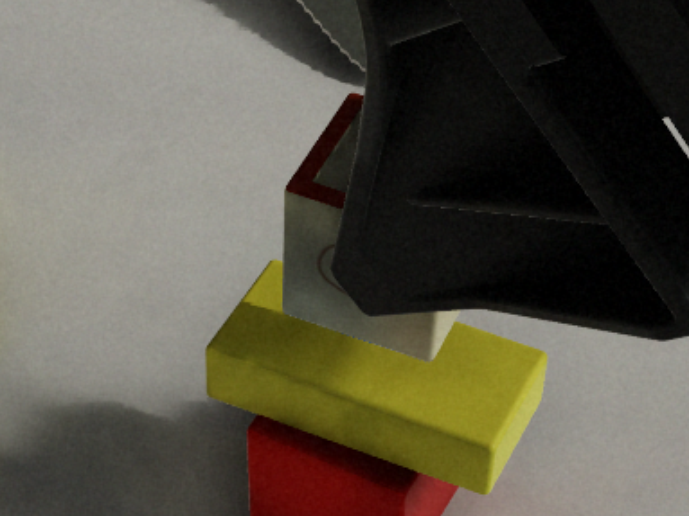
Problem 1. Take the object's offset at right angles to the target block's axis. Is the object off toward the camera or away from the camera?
toward the camera
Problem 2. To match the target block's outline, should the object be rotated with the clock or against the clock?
with
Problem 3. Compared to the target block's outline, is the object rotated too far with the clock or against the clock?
against
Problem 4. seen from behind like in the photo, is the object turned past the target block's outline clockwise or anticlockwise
anticlockwise
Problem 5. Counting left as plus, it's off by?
-0.7 mm
